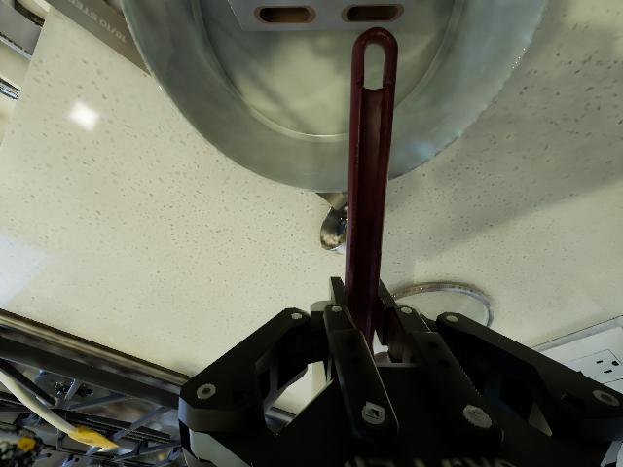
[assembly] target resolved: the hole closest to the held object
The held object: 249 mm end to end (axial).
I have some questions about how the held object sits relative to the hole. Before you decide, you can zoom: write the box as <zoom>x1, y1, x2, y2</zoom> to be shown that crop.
<zoom>230, 0, 490, 260</zoom>
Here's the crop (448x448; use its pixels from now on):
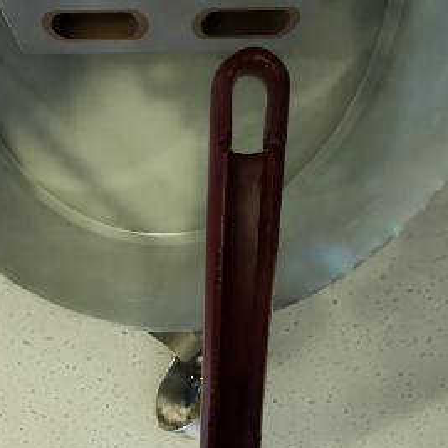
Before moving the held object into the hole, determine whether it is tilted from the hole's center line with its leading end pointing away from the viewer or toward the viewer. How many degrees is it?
1° toward
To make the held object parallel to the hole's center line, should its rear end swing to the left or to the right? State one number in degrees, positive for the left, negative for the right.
-1
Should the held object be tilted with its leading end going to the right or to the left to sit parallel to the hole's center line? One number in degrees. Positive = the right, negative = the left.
-1
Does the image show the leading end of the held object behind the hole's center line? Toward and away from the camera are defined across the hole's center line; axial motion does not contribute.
no
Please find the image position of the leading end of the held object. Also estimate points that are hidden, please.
(252, 48)
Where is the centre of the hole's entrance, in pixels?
(244, 23)
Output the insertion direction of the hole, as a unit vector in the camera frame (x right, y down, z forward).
[-0.01, -0.98, -0.21]
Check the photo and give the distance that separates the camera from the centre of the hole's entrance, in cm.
15.9 cm
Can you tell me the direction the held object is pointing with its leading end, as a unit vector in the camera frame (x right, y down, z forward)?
[0.01, -0.97, -0.23]
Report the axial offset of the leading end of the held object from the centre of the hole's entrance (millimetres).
8
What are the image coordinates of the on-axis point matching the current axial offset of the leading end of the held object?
(243, 58)
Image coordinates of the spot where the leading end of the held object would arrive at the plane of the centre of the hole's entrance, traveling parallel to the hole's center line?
(253, 12)
